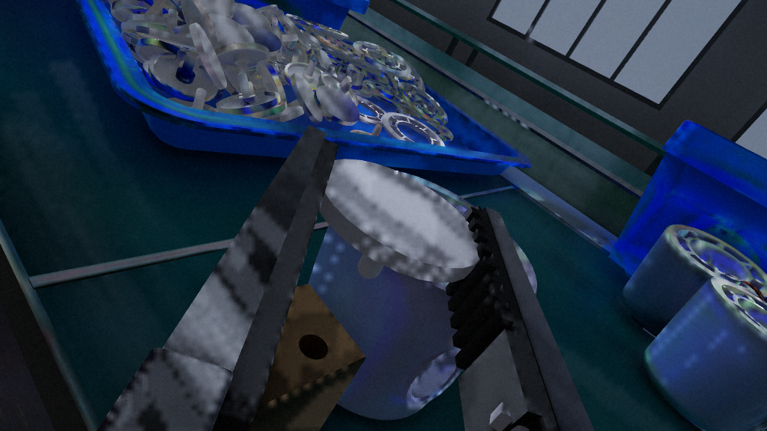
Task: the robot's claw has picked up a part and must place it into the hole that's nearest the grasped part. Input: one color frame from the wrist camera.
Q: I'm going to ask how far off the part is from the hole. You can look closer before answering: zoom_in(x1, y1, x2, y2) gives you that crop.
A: zoom_in(220, 190, 450, 420)
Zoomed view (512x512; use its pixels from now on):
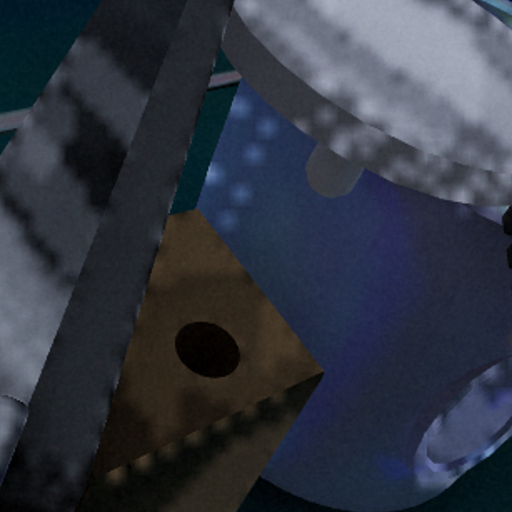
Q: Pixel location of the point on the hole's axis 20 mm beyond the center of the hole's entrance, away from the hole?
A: [289, 198]
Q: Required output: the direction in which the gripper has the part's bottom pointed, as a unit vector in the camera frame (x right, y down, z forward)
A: [-0.44, 0.80, 0.42]
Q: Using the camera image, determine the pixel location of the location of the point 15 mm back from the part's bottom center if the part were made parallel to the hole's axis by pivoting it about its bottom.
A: [399, 51]
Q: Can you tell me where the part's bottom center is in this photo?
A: [324, 185]
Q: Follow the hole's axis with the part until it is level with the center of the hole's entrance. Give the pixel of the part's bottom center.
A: [237, 339]
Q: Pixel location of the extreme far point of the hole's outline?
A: [220, 327]
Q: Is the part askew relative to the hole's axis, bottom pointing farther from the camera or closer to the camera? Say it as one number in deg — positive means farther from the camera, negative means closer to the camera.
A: -2
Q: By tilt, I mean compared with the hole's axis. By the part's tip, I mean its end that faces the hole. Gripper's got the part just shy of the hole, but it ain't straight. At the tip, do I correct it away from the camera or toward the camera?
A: Away
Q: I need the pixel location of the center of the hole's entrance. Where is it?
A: [207, 349]
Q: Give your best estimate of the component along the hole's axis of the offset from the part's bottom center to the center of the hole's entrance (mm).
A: 21 mm
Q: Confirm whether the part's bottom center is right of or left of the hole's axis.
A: Right
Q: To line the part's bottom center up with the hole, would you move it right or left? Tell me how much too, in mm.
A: Left, 2 mm
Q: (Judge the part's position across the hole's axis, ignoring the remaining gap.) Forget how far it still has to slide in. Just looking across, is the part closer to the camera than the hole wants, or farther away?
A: farther away
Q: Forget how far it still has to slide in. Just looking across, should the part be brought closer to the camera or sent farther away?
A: closer
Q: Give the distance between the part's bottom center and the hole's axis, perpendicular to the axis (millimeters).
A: 4 mm
